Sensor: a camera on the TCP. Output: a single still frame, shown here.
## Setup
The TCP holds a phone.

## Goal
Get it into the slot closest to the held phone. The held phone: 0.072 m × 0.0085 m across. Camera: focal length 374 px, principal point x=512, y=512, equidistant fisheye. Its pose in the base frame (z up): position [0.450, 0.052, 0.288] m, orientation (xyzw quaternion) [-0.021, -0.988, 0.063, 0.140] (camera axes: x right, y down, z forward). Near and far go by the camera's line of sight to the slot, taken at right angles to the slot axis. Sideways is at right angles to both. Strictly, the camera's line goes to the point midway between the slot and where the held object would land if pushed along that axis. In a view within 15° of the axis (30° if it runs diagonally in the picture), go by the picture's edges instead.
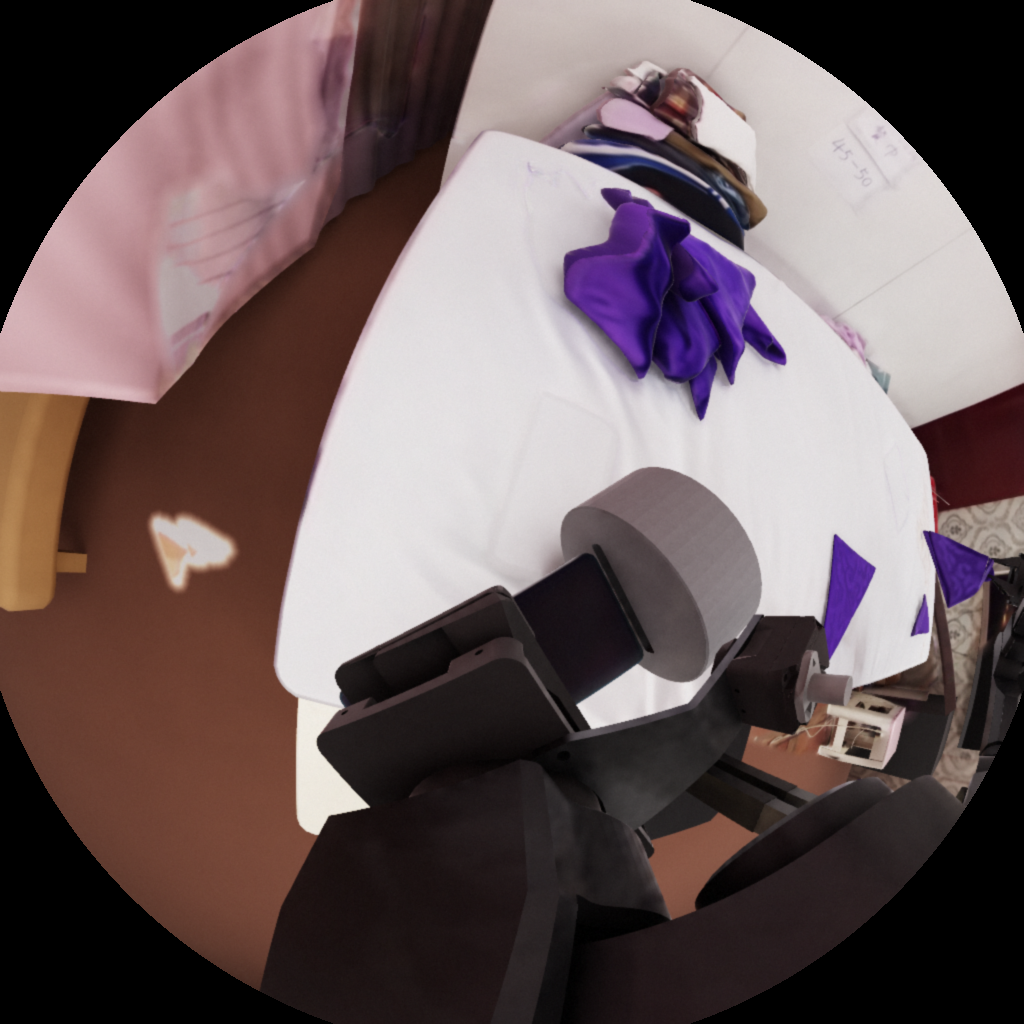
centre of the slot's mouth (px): x=624, y=601
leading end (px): x=619, y=605
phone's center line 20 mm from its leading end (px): x=589, y=626
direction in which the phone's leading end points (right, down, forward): [0.86, -0.49, 0.16]
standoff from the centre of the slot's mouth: 3.9 mm
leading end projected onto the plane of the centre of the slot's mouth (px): x=624, y=601
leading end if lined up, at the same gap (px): x=619, y=605
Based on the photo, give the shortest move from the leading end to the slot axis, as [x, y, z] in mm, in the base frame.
[0.0, 0.0, 0.0]
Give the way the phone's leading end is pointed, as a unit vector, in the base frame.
[-0.88, -0.45, 0.15]
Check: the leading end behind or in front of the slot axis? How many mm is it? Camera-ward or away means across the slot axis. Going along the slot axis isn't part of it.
0.0 mm
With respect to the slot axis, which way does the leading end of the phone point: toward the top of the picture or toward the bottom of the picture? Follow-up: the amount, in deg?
3 degrees down
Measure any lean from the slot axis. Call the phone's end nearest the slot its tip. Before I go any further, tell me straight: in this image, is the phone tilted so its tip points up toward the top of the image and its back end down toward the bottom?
No
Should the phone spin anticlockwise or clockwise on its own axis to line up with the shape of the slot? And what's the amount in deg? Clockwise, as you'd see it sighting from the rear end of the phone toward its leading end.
2 degrees anticlockwise
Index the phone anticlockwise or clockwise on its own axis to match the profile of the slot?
anticlockwise
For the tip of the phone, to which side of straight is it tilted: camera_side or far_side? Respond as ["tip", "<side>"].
["tip", "camera_side"]
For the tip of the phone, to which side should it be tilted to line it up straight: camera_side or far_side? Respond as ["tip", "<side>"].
["tip", "far_side"]
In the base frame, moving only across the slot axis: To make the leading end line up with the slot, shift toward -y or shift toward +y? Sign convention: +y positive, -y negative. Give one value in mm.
0.0
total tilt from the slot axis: 8 degrees
